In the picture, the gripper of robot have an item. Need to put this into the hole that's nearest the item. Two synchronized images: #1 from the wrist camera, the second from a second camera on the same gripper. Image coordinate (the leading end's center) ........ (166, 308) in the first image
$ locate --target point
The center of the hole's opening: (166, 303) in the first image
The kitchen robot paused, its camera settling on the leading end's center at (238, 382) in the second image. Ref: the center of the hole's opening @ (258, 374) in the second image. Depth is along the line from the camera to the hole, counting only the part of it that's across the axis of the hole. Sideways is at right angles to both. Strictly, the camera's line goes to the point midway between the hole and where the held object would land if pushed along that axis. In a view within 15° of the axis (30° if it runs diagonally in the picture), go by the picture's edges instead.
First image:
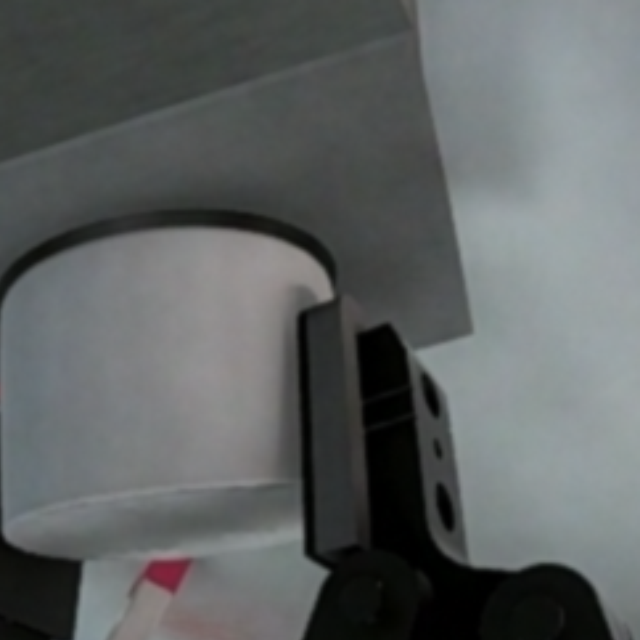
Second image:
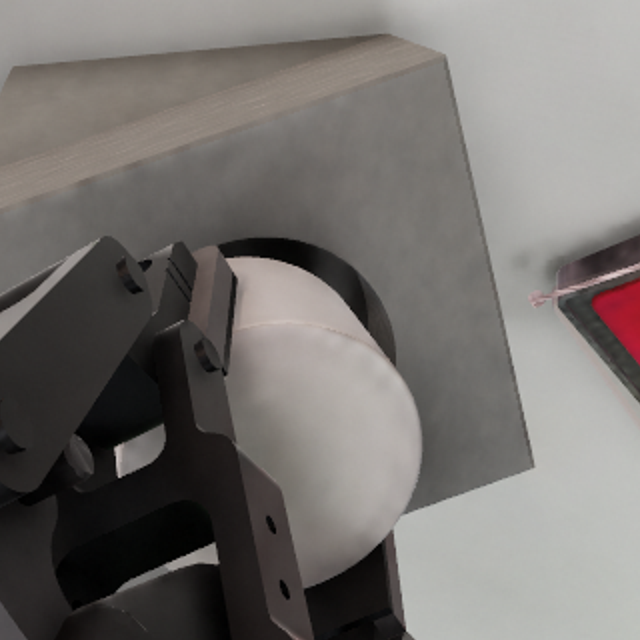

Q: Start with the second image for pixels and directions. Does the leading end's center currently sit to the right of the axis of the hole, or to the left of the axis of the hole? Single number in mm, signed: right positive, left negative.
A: -4.4
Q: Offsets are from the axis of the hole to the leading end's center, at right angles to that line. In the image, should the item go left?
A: No
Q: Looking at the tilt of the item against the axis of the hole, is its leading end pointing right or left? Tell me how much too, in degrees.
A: 0°
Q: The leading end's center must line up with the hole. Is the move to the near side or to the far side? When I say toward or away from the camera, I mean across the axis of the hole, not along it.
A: far side
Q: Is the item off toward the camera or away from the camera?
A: toward the camera
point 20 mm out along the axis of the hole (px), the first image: (178, 414)
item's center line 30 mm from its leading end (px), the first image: (183, 487)
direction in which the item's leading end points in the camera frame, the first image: [-0.09, -0.81, 0.58]
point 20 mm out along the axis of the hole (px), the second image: (277, 415)
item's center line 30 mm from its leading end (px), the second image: (267, 449)
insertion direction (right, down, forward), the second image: [-0.16, -0.39, 0.91]
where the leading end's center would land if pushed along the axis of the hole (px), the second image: (236, 375)
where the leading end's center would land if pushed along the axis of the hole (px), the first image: (164, 290)
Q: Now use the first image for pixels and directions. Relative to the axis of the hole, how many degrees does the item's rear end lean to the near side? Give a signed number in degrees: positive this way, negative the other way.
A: -1
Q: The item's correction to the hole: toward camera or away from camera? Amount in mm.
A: Away from camera, 4.8 mm.
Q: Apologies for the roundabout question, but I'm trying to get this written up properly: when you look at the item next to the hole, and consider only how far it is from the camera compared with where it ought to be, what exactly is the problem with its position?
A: It's too close to the camera
